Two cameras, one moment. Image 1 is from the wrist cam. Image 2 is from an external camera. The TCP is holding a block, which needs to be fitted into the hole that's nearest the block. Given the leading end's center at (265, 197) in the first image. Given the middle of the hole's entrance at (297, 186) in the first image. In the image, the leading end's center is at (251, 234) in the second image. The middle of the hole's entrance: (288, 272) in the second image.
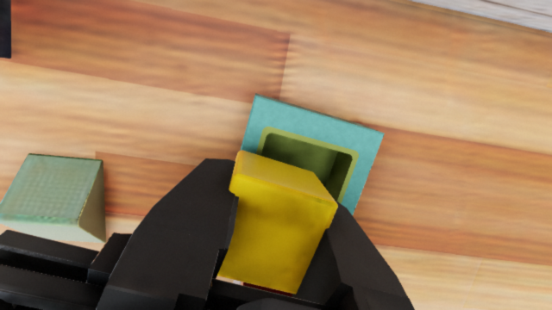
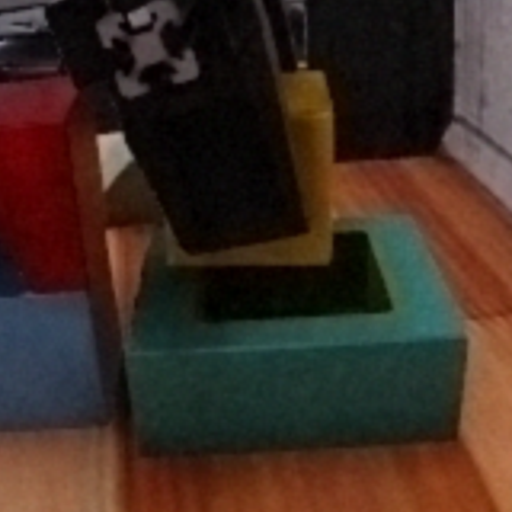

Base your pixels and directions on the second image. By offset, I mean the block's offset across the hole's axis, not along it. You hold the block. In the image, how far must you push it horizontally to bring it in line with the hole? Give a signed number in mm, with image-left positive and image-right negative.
-6.7 mm
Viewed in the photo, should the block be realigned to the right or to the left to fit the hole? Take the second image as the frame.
Right
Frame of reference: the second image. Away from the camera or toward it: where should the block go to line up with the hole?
Toward it
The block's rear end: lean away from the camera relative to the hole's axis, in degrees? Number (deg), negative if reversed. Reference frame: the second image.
-0.7
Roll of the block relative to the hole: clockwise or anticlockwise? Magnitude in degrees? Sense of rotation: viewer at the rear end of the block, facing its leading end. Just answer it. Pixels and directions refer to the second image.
Clockwise, 2.8 deg
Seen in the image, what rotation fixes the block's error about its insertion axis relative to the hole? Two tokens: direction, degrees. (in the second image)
anticlockwise 2.8
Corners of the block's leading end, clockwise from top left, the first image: (239, 148), (315, 172), (288, 242), (215, 222)
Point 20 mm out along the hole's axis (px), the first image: (307, 209)
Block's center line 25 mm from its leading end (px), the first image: (269, 231)
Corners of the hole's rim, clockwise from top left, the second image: (199, 239), (366, 230), (394, 312), (193, 323)
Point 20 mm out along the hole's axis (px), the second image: (284, 169)
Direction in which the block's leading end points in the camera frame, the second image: [0.06, 0.86, 0.51]
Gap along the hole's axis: 3.0 mm
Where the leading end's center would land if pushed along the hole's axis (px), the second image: (251, 248)
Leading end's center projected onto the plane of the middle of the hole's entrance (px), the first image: (264, 194)
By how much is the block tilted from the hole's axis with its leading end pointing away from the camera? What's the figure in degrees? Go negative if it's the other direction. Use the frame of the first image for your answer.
1.1
